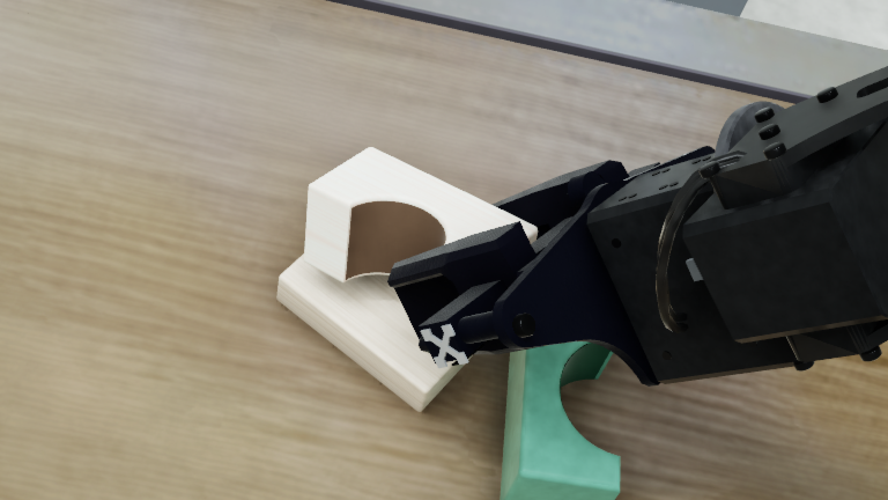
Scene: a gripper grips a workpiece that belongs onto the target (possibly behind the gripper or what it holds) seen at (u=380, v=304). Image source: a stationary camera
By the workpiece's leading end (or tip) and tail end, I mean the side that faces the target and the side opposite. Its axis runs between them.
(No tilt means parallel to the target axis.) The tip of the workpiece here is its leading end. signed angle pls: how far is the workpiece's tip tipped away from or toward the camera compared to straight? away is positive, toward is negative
-18°
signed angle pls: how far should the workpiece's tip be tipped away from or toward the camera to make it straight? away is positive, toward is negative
+18°
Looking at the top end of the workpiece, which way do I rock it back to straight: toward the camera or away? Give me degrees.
Toward the camera, 18°
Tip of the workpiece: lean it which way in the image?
Left
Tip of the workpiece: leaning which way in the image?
Right
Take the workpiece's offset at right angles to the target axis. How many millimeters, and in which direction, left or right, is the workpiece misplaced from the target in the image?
8.0 mm, right
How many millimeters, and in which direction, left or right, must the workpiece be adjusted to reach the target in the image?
8.0 mm, left
